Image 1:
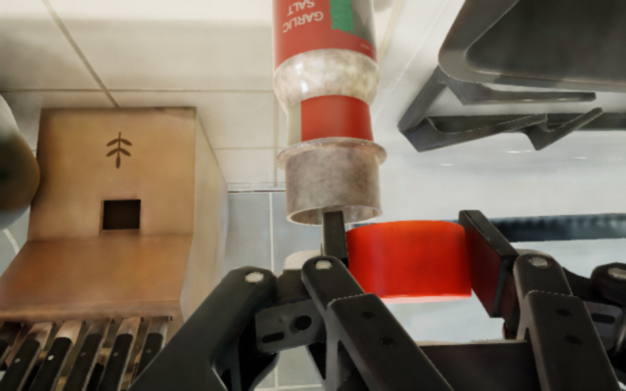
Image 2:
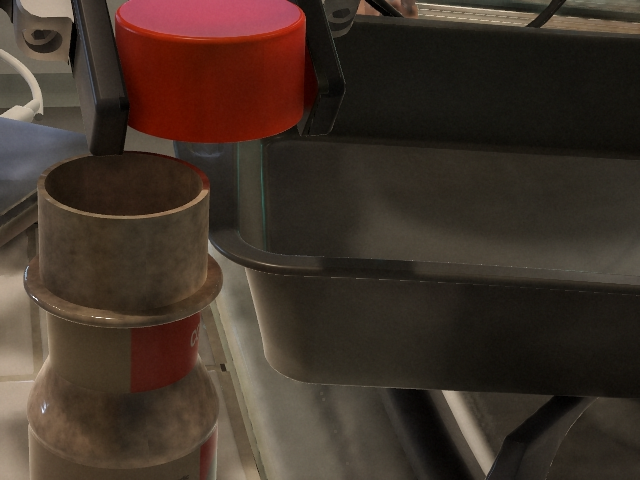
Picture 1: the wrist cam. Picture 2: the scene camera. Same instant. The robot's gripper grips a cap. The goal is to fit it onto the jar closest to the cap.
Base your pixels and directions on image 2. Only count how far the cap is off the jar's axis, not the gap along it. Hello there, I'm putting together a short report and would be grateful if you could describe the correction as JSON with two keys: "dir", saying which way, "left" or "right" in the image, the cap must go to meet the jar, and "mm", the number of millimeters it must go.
{"dir": "left", "mm": 19.1}
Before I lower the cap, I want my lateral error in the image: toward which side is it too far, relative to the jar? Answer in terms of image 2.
The right.
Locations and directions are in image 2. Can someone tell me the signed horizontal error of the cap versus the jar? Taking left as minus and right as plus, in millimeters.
+19.1 mm
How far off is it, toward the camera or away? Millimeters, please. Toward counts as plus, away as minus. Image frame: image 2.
-18.9 mm
